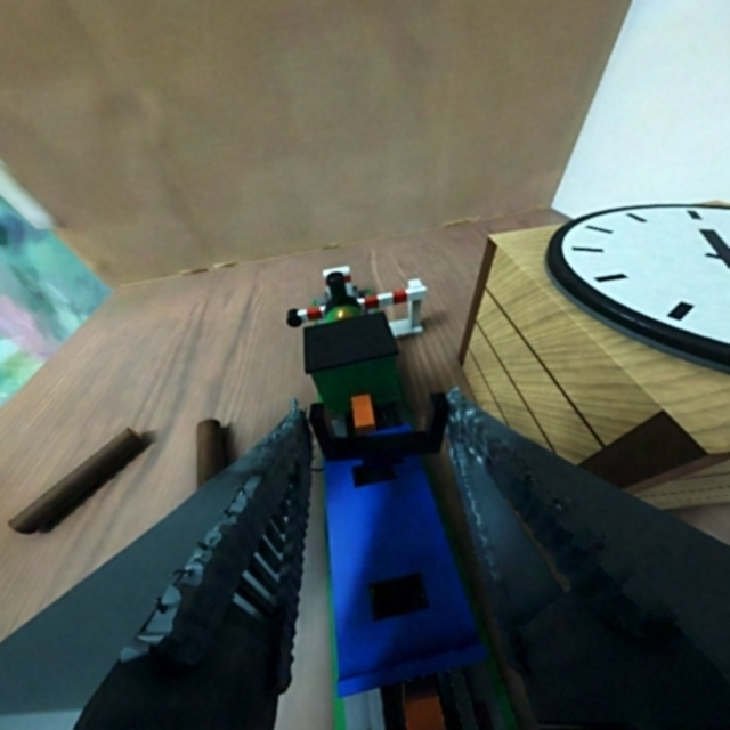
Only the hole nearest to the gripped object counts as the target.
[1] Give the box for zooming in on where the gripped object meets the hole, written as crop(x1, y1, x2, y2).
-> crop(340, 380, 470, 510)
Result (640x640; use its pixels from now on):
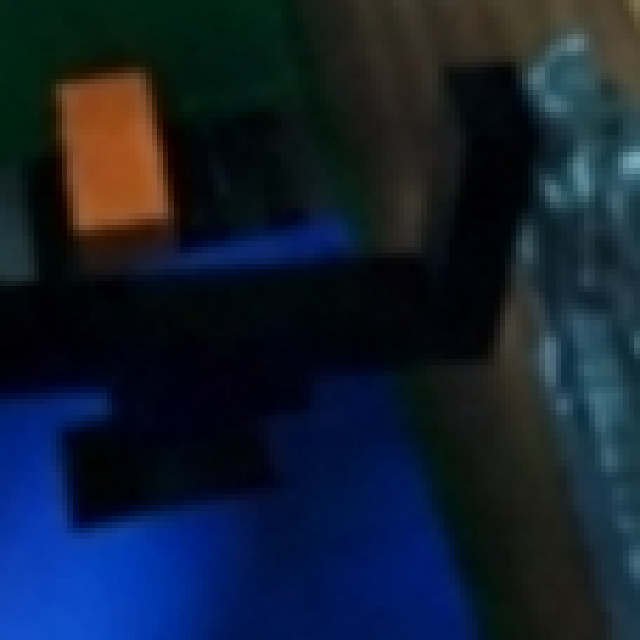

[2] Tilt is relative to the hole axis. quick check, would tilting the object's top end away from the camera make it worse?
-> yes

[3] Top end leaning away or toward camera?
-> away

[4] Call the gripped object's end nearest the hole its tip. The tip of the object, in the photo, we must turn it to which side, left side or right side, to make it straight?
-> right

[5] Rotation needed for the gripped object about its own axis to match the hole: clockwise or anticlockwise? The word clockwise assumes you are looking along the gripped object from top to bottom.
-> anticlockwise

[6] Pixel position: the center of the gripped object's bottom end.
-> [211, 392]

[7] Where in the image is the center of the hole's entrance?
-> [164, 456]

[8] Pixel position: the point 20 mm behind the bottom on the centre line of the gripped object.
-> [201, 284]

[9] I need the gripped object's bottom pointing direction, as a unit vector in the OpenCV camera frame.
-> [0.09, 0.75, 0.66]

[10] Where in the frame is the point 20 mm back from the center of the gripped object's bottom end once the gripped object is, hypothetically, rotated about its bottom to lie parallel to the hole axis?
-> [197, 313]

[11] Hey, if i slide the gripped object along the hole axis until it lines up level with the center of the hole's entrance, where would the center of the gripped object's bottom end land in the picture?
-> [221, 454]
